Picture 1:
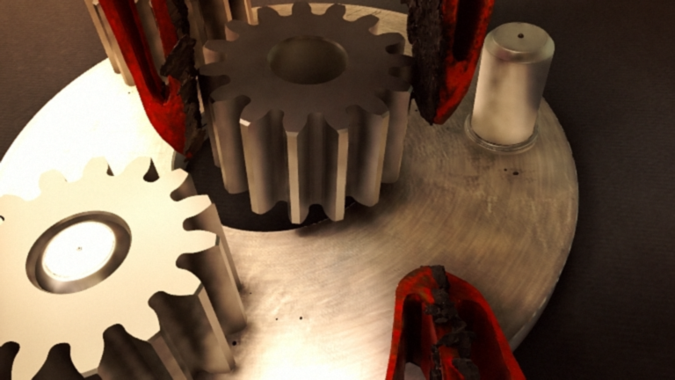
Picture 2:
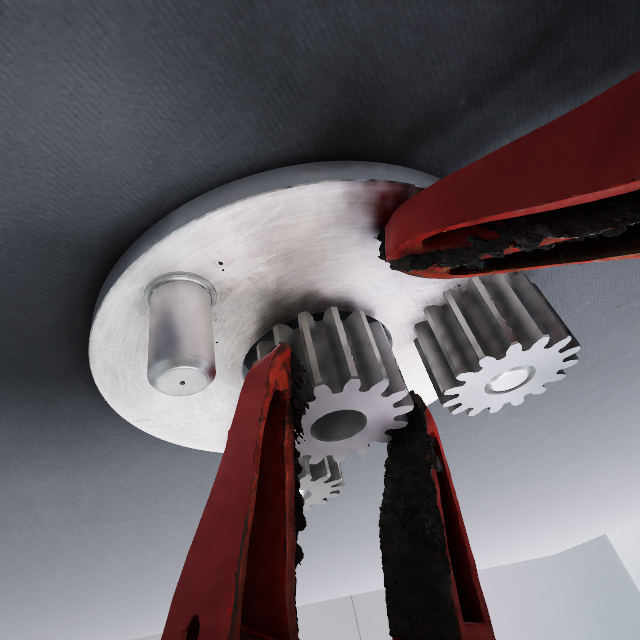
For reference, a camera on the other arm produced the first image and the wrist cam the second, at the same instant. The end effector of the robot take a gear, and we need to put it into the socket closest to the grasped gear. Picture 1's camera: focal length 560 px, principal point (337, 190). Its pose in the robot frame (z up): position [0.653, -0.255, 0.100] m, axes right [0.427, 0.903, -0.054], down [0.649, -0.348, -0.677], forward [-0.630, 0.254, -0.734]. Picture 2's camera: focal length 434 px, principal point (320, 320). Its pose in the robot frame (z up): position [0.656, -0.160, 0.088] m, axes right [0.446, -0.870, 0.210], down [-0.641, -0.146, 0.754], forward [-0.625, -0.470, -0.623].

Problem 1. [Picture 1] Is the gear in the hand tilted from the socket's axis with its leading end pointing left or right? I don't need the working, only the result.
Left
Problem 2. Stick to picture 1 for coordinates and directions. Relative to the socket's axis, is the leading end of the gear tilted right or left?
Left
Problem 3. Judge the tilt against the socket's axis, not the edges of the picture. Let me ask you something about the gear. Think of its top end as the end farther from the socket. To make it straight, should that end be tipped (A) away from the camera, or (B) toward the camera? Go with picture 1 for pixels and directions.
A
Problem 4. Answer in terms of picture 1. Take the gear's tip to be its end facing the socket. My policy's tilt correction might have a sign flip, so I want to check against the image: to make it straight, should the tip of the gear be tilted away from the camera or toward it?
The tip should be tilted toward the camera.
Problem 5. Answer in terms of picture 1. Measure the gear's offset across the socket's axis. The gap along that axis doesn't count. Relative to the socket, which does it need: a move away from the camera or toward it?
away
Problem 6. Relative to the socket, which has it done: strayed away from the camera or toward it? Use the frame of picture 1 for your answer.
toward
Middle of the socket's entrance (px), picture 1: (278, 148)
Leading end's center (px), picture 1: (309, 151)
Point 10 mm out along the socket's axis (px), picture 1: (272, 116)
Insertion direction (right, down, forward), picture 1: [0.05, 0.68, 0.73]
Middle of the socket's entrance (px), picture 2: (318, 362)
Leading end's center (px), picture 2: (321, 355)
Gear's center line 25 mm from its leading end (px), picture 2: (338, 425)
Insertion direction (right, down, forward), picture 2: [-0.21, -0.75, 0.62]
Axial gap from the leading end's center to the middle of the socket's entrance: 0.004 m
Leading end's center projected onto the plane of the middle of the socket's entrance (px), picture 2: (318, 344)
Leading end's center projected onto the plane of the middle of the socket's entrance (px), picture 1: (311, 164)
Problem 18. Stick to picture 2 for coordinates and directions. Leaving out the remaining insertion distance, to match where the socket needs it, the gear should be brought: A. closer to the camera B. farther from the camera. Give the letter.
B
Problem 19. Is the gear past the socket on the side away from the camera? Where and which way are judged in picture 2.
No
